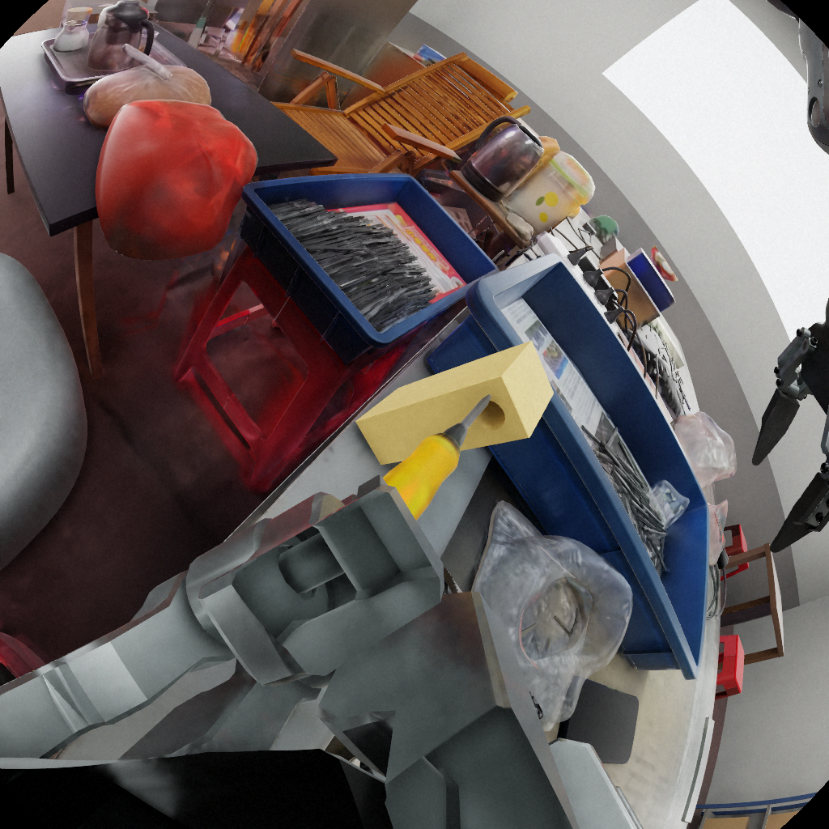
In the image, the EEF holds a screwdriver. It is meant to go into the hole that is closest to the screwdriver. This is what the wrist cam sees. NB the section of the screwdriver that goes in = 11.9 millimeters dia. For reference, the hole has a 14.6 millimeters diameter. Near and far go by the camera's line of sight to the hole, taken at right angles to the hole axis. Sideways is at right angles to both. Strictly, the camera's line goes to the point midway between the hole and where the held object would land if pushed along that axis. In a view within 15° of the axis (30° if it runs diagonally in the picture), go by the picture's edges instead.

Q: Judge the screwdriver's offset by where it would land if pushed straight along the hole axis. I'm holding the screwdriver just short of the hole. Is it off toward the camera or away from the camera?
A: It's off toward the camera.
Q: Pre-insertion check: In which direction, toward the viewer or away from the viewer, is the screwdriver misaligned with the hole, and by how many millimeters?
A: Toward the viewer, 10.3 mm
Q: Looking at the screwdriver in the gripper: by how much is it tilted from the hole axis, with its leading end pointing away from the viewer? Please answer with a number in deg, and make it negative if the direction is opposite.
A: -1
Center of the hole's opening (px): (489, 415)
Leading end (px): (489, 396)
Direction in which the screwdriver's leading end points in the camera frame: [0.53, -0.48, 0.70]
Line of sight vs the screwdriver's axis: 36°
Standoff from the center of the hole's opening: 3.4 mm
